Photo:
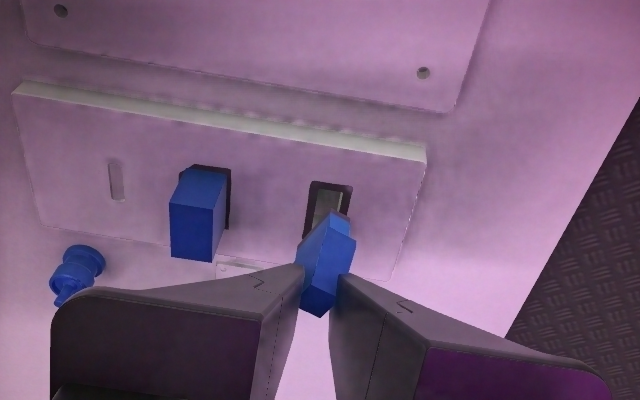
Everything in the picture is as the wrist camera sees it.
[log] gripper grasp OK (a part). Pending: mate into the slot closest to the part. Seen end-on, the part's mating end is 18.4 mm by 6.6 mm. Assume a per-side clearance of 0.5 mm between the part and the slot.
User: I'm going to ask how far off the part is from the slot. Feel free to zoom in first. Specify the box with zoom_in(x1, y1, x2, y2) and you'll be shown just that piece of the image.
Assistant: zoom_in(210, 110, 440, 340)
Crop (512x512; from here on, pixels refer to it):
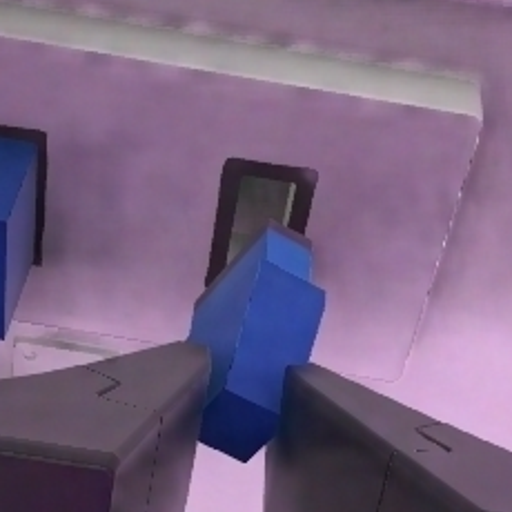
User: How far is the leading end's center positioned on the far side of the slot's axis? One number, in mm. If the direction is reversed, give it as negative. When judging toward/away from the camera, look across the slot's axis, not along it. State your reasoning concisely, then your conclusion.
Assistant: Leading end at [252, 272], slot at [258, 234]
Gap along the axis ≈ 9.8 mm
Pushed straight in, it lands at [258, 224]
Its miss has a component of 10.0 px nearer to the camera
Scale that way ≈ 5.62 px/mm
Offset = 10.0 / 5.62 = 1.8 mm
Answer: -1.8
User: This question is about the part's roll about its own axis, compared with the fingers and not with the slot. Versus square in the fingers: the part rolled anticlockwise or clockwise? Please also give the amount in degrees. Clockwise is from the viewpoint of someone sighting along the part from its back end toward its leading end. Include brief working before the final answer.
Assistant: Across its leading end, its midline runs from [230, 261] to [273, 283]
Square in the fingers, that would run from [227, 267] to [276, 276]
So it's rolled about 23° clockwise
Answer: Clockwise, 23 degrees
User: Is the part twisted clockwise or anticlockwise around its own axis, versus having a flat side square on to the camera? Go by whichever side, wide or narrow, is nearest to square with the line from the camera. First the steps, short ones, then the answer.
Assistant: Across its leading end, its midline runs from [230, 261] to [273, 283]
Square to the camera, that would run from [226, 269] to [277, 274]
So it's rolled about 28° clockwise
Answer: Clockwise
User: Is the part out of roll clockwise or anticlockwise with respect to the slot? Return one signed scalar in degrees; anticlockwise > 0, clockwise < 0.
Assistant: -24
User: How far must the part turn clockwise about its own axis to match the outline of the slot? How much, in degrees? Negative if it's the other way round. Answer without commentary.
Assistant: -24
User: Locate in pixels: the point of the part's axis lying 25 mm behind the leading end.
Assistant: [235, 420]
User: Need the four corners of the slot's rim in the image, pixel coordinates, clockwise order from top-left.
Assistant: [241, 174], [297, 183], [274, 290], [222, 281]
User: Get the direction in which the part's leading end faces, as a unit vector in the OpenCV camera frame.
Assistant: [0.08, -0.64, 0.77]
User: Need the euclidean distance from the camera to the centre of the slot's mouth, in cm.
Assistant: 17.3 cm
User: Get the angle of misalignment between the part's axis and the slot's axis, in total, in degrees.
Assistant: 1 degree
